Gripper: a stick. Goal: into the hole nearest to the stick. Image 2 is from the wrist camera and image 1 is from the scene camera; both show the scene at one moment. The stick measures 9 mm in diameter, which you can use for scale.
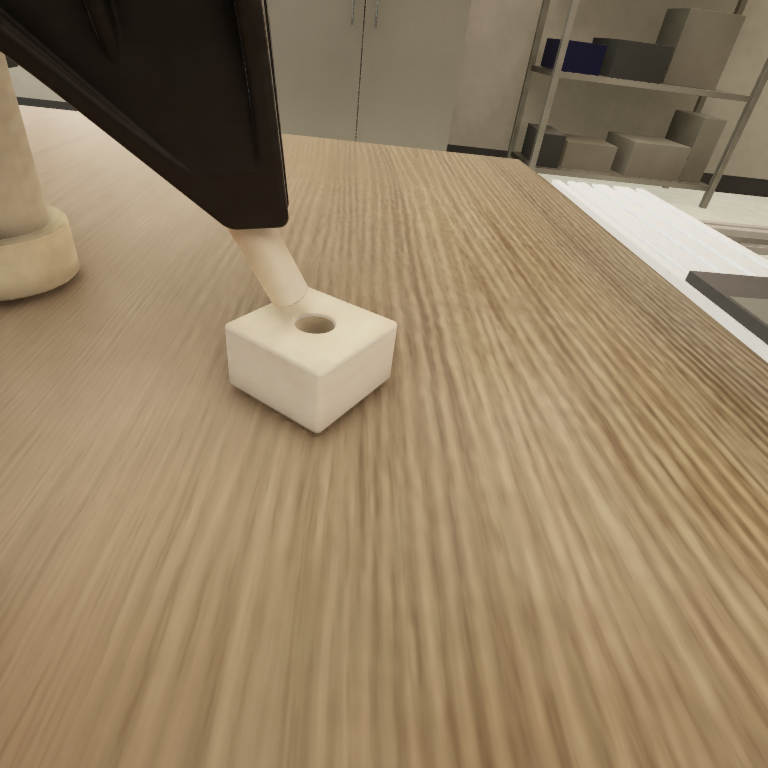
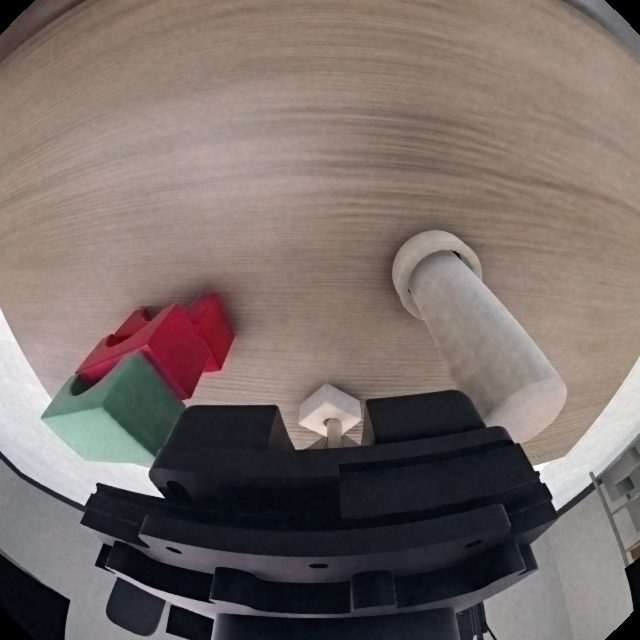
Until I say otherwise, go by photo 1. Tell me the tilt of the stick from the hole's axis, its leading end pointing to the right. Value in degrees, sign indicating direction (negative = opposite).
28
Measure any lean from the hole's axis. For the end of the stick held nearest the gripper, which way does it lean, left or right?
left
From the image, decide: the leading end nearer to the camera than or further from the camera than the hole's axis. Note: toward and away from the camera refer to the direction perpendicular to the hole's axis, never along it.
Further
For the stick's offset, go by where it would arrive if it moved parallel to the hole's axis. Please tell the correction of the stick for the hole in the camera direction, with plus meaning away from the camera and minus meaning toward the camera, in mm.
-2 mm
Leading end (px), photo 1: (291, 297)
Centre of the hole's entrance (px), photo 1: (315, 322)
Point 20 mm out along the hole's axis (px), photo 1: (317, 239)
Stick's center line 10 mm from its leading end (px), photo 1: (270, 259)
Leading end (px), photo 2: (334, 424)
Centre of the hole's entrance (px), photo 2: (330, 423)
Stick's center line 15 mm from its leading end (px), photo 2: (334, 435)
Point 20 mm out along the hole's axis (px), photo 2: (330, 449)
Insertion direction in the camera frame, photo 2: [0.02, -0.55, 0.84]
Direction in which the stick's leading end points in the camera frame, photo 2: [0.04, -0.09, 0.99]
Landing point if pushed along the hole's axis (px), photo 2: (334, 417)
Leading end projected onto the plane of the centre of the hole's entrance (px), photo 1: (291, 316)
